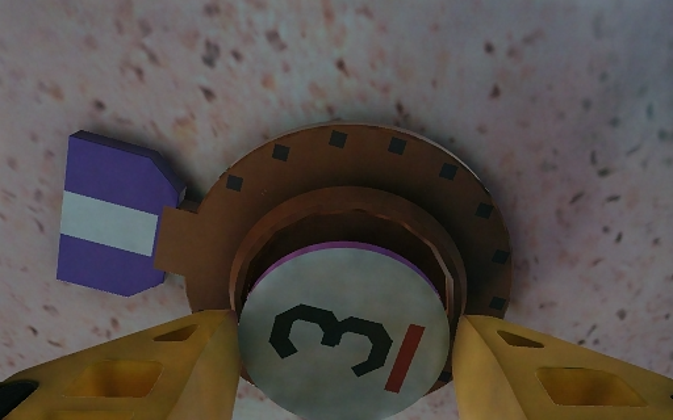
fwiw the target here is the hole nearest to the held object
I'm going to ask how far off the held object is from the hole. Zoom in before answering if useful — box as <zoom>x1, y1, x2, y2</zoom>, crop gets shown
<zoom>190, 40, 570, 420</zoom>
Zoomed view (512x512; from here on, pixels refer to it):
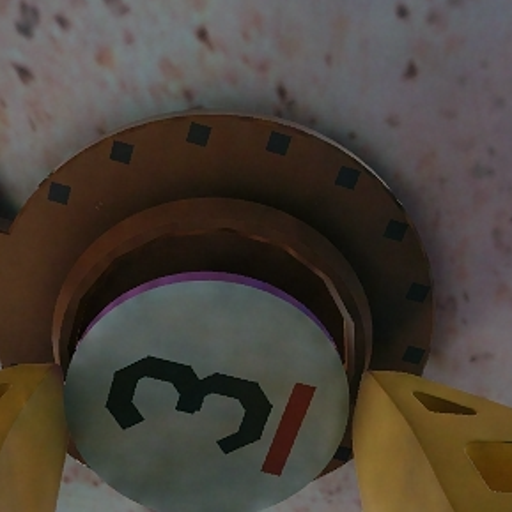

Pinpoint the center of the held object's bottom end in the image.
[206, 395]

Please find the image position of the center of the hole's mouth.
[211, 359]

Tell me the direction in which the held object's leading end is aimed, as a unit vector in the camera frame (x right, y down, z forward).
[0.02, -0.37, 0.93]

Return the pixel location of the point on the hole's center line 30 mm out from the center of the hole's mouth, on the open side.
[212, 510]

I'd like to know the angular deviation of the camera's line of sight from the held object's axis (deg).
35°

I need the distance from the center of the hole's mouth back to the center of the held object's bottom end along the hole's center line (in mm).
6.0 mm

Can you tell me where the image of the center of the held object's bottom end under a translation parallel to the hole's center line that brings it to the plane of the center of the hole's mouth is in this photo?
[206, 371]

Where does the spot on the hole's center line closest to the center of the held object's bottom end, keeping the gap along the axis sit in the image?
[211, 383]

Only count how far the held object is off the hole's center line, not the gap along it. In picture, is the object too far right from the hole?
No

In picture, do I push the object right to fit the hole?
Yes

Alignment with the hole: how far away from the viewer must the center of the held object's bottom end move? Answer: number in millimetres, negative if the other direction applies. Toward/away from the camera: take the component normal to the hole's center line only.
-2.1

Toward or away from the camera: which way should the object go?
Toward the camera

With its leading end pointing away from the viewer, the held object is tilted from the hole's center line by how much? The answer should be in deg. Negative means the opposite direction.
1
